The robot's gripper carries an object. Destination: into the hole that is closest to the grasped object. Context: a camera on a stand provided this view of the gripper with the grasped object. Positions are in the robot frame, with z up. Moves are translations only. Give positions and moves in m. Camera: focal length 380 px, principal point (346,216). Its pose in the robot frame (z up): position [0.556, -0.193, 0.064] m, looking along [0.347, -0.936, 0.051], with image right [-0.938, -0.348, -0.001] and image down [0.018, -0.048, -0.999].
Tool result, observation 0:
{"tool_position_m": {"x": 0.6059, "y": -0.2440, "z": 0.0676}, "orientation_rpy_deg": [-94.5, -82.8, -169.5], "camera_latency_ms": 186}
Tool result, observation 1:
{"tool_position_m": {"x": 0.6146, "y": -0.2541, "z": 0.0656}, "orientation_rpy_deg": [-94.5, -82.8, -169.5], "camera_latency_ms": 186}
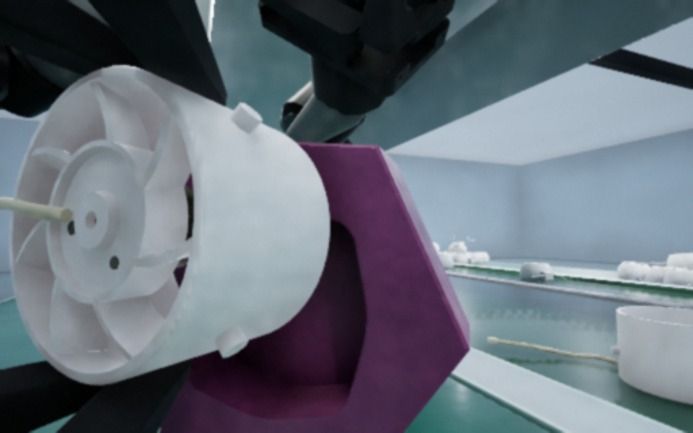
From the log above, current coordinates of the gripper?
{"x": 0.6146, "y": -0.2541, "z": 0.0656}
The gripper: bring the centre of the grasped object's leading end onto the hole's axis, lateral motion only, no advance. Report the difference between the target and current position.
{"x": -0.0037, "y": -0.0002, "z": -0.0197}
